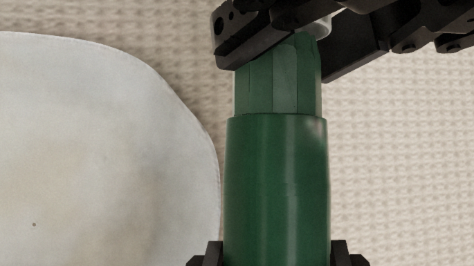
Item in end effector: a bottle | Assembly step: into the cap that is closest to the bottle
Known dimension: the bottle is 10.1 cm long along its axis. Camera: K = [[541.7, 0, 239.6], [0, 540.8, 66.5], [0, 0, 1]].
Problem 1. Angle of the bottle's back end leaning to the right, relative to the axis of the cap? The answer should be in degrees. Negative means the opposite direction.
0

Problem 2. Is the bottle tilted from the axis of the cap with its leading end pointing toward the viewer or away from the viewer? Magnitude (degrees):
0 deg

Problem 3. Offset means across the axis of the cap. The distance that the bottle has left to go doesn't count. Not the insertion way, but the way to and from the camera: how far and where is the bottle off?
4.0 mm too close to the camera
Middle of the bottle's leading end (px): (276, 38)
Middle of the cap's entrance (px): (281, 32)
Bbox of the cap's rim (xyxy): [237, 19, 325, 43]
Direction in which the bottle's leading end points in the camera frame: [0.01, -0.98, 0.22]
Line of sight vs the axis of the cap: 74 deg
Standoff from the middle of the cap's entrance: 3.5 mm
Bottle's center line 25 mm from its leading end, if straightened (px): (276, 103)
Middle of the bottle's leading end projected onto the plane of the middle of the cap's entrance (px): (276, 29)
